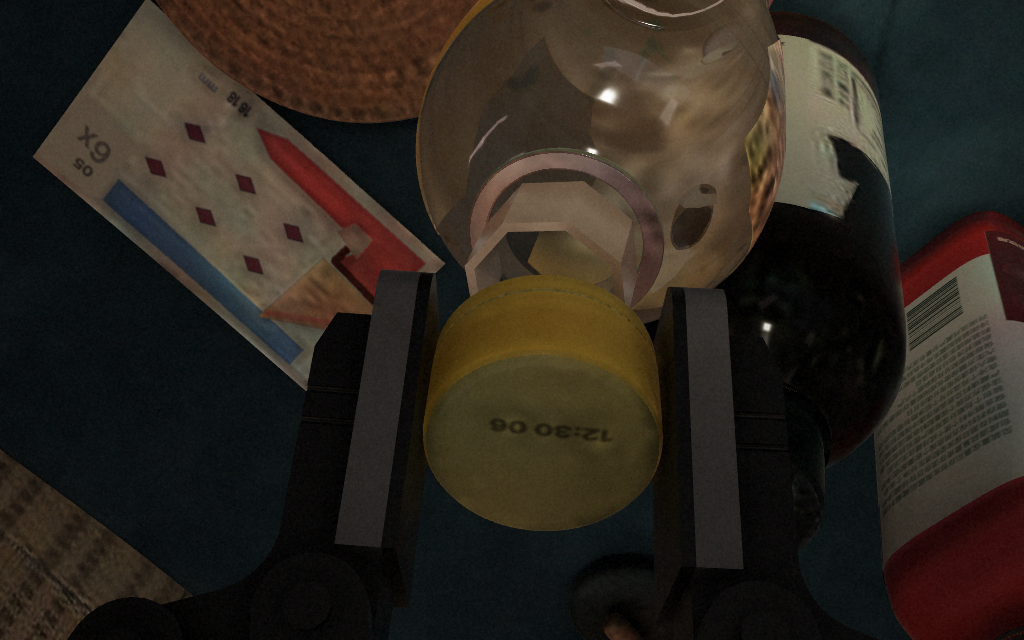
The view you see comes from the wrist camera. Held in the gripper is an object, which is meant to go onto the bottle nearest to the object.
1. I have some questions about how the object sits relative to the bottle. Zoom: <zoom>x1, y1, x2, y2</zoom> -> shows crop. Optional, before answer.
<zoom>300, 120, 700, 520</zoom>
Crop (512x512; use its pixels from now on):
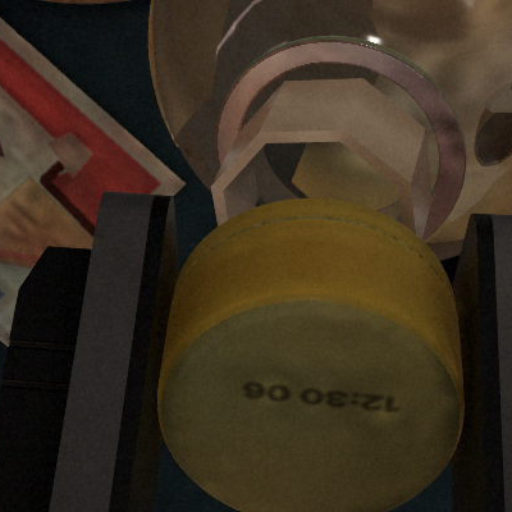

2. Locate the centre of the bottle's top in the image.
(314, 221)

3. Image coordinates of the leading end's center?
(313, 315)

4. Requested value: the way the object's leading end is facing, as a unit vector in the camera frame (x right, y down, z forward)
[0.05, -0.57, 0.82]

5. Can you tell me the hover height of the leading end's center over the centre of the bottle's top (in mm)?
15.4

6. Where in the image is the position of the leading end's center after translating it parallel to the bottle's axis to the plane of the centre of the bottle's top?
(338, 238)

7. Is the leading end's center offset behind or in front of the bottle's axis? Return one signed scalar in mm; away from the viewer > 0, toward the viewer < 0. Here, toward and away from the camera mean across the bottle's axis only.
1.1

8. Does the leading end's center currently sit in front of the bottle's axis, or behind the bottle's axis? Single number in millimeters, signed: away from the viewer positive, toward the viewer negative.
1.1

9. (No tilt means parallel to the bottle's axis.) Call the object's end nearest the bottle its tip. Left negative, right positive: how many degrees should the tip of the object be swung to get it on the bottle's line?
10°

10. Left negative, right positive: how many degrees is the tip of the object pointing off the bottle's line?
-10°

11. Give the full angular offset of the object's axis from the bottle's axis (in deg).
10
